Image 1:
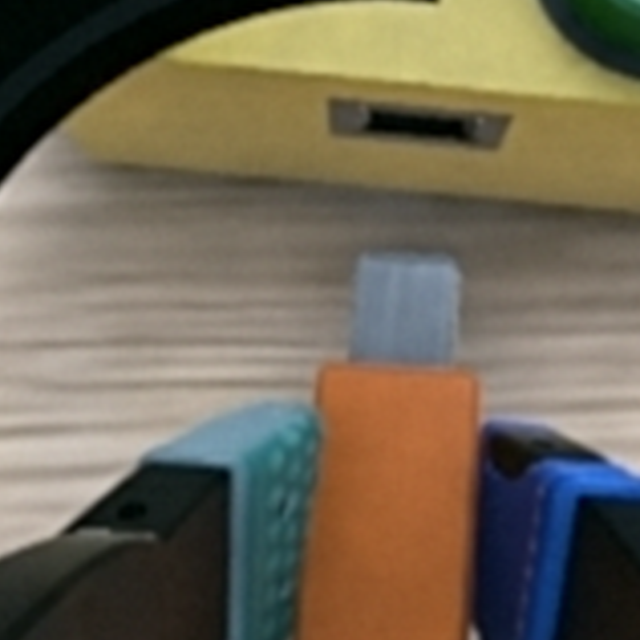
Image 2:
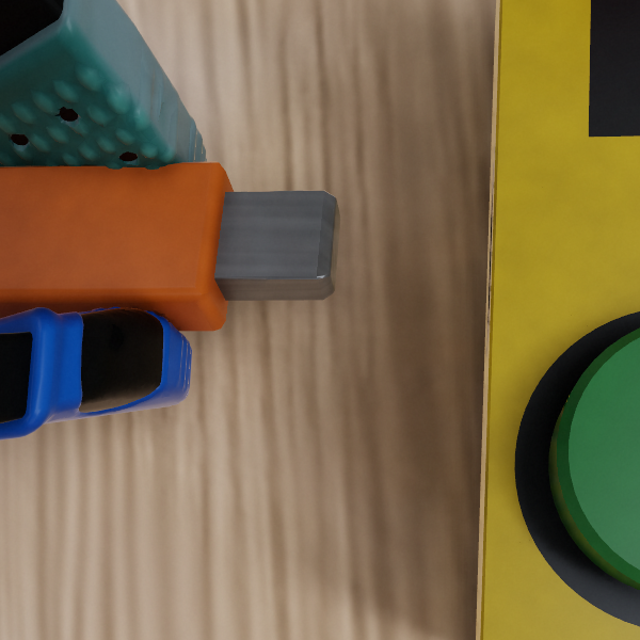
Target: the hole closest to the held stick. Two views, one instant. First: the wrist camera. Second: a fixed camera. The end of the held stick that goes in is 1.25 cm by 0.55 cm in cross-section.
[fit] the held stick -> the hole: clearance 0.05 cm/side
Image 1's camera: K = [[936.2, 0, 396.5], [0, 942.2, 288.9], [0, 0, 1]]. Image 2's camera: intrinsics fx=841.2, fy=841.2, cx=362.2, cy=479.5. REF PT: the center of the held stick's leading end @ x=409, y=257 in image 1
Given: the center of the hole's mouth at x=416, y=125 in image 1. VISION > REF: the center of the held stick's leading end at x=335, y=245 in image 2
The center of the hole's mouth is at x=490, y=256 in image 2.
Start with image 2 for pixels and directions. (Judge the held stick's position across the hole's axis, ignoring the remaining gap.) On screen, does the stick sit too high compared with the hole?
Yes

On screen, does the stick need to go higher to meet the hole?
No

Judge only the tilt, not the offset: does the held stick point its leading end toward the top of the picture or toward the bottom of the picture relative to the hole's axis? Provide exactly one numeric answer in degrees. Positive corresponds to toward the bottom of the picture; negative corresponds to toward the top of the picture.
-0.4

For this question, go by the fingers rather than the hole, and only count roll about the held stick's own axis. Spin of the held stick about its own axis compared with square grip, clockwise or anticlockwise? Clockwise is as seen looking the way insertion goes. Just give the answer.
anticlockwise

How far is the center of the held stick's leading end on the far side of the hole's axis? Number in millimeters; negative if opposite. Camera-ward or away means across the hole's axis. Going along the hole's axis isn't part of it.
-4.3

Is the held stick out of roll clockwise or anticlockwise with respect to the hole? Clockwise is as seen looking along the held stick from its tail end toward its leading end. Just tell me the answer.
anticlockwise

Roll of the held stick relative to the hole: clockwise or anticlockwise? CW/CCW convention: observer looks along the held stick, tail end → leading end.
anticlockwise

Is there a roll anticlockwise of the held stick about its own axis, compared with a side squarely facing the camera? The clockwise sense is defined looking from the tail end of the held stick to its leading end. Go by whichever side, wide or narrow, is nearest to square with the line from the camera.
yes

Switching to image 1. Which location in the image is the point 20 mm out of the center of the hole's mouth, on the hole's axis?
x=405, y=272

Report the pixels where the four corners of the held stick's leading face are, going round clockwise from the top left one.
x=357, y=251, x=457, y=255, x=460, y=264, x=364, y=260

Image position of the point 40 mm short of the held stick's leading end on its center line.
x=386, y=589

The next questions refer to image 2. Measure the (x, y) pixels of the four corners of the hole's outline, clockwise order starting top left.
x=493, y=186, x=489, y=302, x=488, y=322, x=491, y=213

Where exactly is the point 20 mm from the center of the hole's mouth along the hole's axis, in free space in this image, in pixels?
x=333, y=256

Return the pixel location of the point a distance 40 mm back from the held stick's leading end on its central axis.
x=30, y=248

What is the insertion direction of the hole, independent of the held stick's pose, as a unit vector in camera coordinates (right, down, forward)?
[0.99, 0.03, -0.13]

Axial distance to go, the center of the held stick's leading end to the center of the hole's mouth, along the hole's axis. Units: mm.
19.0 mm

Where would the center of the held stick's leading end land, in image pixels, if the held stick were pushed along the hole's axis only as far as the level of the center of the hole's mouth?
x=491, y=244

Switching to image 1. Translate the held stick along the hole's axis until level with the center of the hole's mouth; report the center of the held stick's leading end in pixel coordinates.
x=421, y=114

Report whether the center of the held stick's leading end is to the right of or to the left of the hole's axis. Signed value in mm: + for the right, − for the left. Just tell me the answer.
+0.5

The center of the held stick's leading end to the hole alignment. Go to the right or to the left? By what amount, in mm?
left, 0.5 mm
